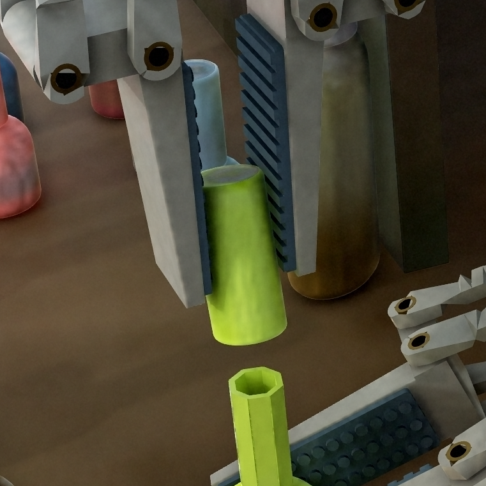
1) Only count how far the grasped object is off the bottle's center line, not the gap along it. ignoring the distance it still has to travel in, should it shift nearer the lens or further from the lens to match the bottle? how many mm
nearer the lens, 1 mm
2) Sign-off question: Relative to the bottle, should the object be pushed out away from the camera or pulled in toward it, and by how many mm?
In toward the camera, 1 mm
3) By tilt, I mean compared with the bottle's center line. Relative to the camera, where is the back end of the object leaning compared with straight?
Away from the camera
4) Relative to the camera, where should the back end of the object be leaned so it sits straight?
Toward the camera
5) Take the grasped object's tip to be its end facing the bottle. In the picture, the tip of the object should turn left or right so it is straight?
left
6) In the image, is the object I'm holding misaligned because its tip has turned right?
Yes
